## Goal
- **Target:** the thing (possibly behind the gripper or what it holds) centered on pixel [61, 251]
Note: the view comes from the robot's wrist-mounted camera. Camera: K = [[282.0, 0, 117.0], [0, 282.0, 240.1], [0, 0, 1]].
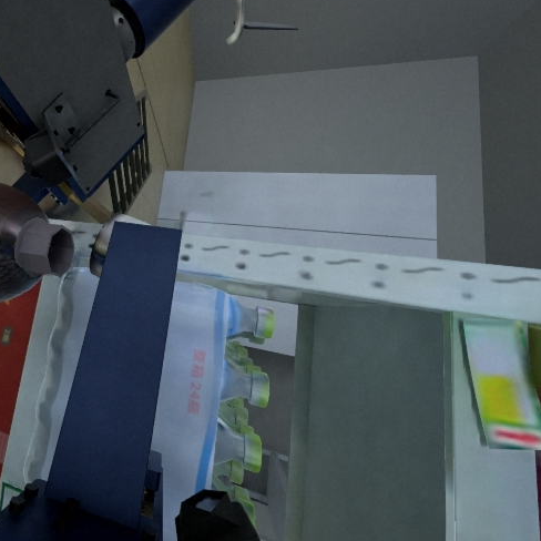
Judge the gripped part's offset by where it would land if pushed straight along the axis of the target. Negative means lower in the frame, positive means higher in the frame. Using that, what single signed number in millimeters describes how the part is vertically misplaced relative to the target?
+6.3 mm

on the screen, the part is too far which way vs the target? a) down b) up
b

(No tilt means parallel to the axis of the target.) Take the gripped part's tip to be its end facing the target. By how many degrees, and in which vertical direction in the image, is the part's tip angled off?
16° up

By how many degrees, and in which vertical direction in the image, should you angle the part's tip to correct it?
16° down
